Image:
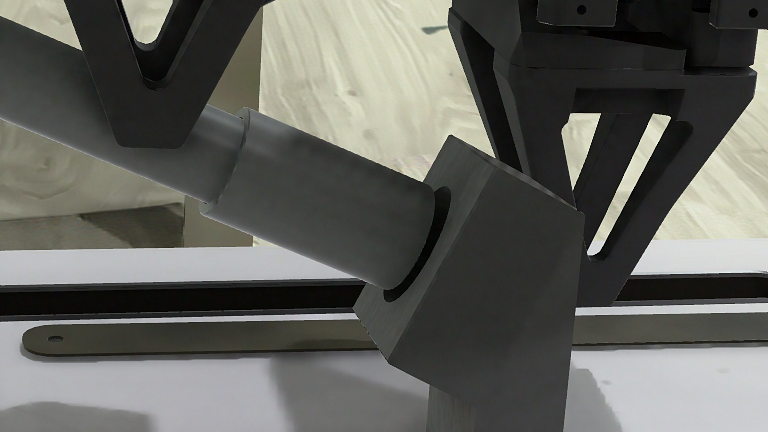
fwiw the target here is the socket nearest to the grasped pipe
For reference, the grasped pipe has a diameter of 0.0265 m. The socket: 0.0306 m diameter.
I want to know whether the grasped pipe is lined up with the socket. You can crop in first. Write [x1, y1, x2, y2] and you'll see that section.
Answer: [130, 62, 500, 432]
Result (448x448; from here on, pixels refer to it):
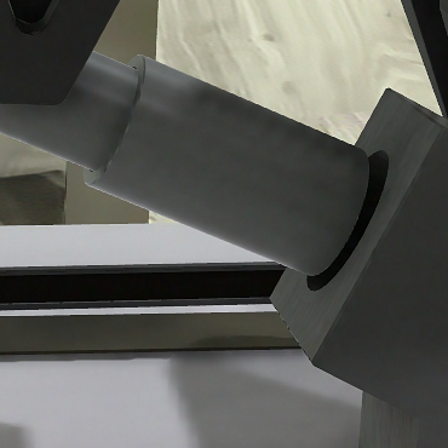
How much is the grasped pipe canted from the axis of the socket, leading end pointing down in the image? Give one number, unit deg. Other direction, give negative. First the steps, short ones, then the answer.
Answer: Leading end at (336, 212)
50 mm back along its center line: (103, 115)
If it were straight, that would be at (109, 93)
The difference has a component of 22.5 px down in the image
At about 5.32 px/mm, that's 22.5 / 5.32 = 4.2 mm
Its tail end leans asin(4.2 / 50) = 5° that way, so its leading end points up in the image
Answer: -5
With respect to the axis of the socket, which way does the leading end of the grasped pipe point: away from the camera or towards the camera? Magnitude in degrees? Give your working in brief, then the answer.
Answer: If it were straight, the grasped pipe would be seen about 75° from end-on
It's seen about 71° from end-on
Its tail end leans 75 - 71 = 4° towards the camera, so its leading end points away from the camera
Answer: away, 4°
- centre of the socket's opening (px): (347, 220)
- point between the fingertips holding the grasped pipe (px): (19, 80)
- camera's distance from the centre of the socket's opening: 45.9 cm
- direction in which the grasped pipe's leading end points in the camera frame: [0.88, 0.37, 0.31]
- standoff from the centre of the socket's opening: 2.6 mm
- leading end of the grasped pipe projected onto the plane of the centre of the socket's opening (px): (347, 218)
